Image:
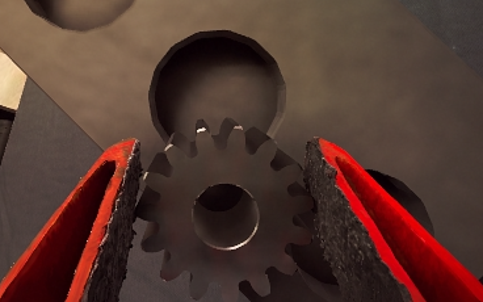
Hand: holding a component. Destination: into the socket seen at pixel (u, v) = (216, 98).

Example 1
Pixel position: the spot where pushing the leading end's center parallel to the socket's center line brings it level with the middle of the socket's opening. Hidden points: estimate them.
(217, 176)
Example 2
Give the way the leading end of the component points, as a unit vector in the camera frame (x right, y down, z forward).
[0.02, -0.01, 1.00]
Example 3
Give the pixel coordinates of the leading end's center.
(218, 186)
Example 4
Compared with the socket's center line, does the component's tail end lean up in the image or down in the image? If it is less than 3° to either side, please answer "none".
none
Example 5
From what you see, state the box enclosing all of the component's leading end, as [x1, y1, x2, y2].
[149, 117, 287, 255]
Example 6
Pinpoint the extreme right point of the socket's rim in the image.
(287, 98)
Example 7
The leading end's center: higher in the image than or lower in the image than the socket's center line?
Lower
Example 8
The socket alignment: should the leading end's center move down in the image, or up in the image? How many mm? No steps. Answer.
Up, 26.5 mm
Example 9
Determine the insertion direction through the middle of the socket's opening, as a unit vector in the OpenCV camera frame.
[0.06, 0.01, 1.00]
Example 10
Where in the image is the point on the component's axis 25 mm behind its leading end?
(225, 215)
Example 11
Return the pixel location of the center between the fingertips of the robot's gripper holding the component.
(220, 168)
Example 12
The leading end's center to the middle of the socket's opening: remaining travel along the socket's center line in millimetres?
Unclear when looking along the axis: roughly 8 to 22 mm. A side view would settle it.
